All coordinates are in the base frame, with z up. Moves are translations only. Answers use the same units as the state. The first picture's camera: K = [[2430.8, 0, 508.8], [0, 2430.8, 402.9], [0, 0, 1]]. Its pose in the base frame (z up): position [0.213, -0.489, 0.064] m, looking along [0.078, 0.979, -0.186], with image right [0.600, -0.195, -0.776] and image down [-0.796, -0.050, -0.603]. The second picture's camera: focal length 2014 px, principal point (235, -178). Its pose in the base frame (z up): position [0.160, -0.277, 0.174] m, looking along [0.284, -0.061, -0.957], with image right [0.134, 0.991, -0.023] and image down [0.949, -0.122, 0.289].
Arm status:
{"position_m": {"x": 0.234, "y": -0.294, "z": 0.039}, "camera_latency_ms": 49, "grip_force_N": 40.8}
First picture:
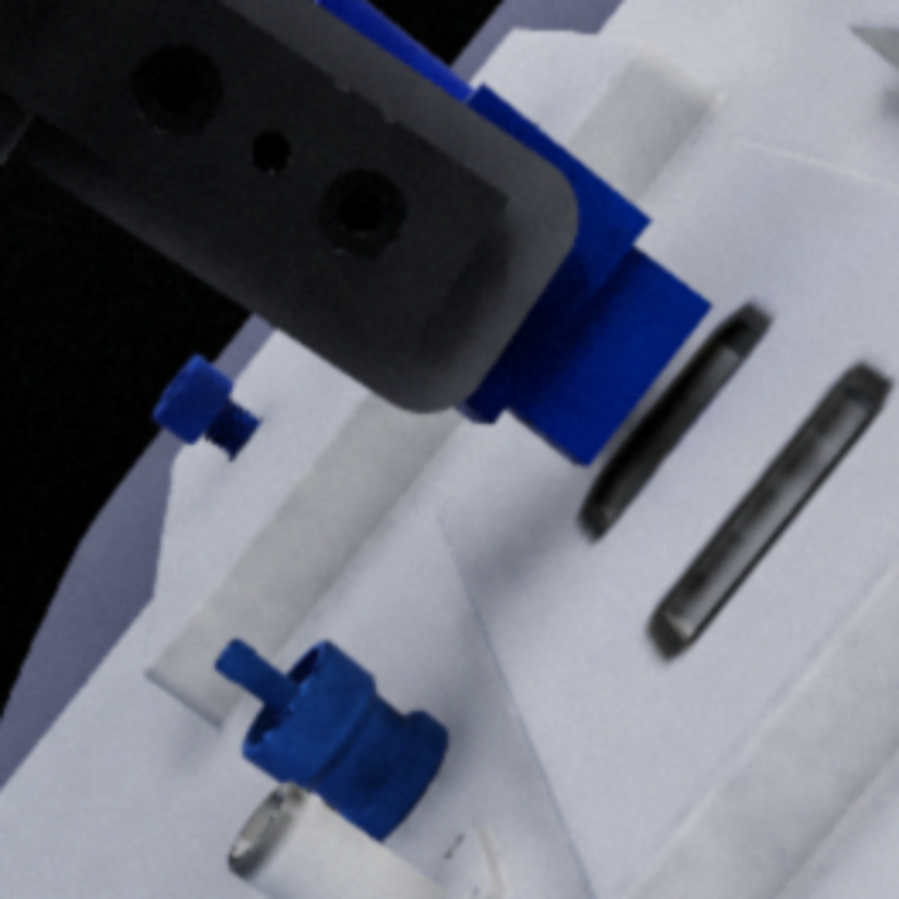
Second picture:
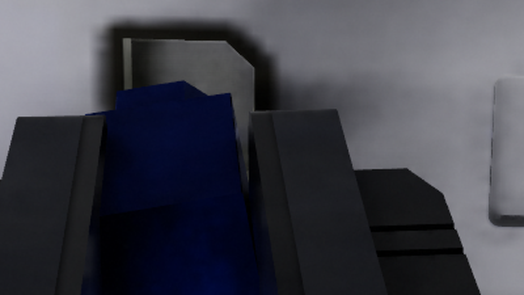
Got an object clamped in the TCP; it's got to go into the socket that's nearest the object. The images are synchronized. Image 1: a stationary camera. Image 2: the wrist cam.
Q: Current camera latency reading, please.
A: 49 ms
